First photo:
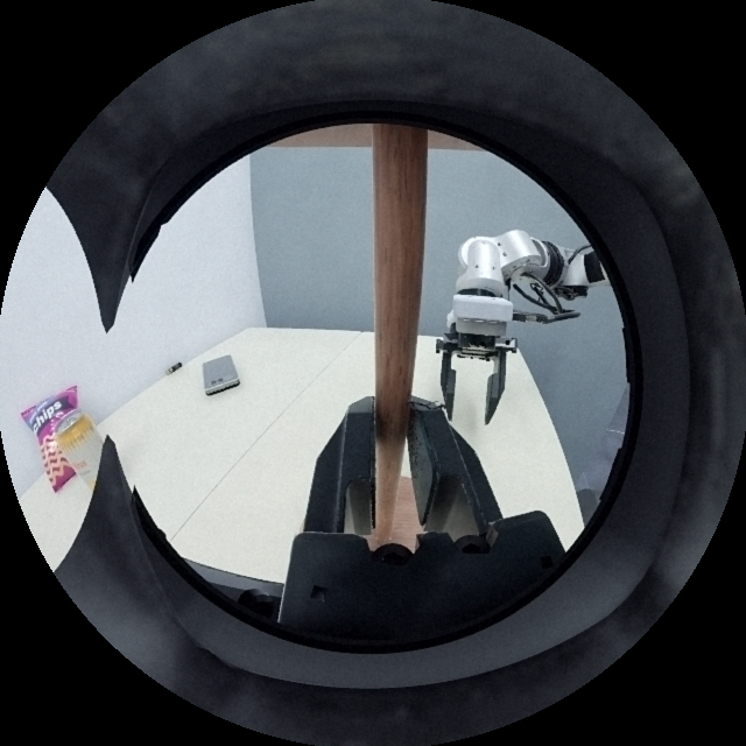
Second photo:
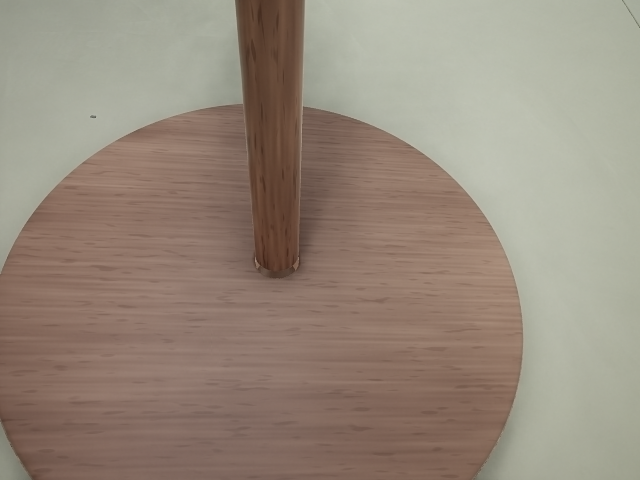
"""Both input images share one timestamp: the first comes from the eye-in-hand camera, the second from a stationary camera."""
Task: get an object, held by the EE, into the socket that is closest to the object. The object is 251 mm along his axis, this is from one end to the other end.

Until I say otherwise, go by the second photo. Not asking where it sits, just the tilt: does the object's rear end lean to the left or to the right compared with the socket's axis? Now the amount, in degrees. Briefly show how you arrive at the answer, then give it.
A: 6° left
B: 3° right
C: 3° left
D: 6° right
Bottom at [277, 256]
50 mm back along its center line: [272, 79]
If it were straight, that would be at [284, 105]
The difference has a component of 14.1 px to the left
At about 5.37 px/mm, that's 14.1 / 5.37 = 2.6 mm
Its rear end leans asin(2.6 / 50) = 3° that way, so its bottom points to the right
=> C
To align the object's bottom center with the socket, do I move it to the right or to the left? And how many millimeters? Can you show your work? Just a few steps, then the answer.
Bottom at [277, 256], socket at [277, 258]
Gap along the axis ≈ 4.0 mm
Pushed straight in, it lands at [276, 263]
Its miss has a component of 0.3 px to the left
Scale that way ≈ 3.49 px/mm
Offset = 0.3 / 3.49 = 0.1 mm
=> 0.1 mm right
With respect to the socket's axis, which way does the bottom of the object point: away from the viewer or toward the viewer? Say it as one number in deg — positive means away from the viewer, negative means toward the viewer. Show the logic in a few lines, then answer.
Bottom at [277, 256]
50 mm back along its center line: [272, 79]
If it were straight, that would be at [284, 105]
The difference has a component of 28.8 px away from the viewer
At about 3.24 px/mm, that's 28.8 / 3.24 = 8.9 mm
Its rear end leans asin(8.9 / 50) = 10° that way, so its bottom points toward the viewer
=> -10
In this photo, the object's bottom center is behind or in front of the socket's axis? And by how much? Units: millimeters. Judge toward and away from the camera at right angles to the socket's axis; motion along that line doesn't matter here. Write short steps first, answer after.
The second photo: bottom at [277, 256], socket at [277, 258]
The first photo: bottom at [383, 534], socket at [383, 538]
Let g be the gap along the axis, d the offset away from the second photo's camera, and s the offset to the right in the second photo
s ≈ -0.1 mm
In the second photo it looks 0.6 mm out along the axis: 0.54 g + 0.84 d = 0.6
In the first photo it looks 3.4 mm out along the axis: 0.43 g - 0.89 d + 0.12 s = 3.4
Solving: g = 4.0 mm, d = -1.9 mm
=> 1.9 mm in front
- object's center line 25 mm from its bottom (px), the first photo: [384, 525]
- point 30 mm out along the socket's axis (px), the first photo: [383, 521]
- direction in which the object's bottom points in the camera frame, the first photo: [0.01, 0.78, 0.62]
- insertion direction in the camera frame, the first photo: [0.04, 0.88, 0.47]
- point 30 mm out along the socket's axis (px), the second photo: [280, 188]
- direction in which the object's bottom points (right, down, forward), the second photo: [-0.05, 0.71, 0.70]
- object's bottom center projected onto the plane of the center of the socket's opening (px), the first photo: [383, 536]
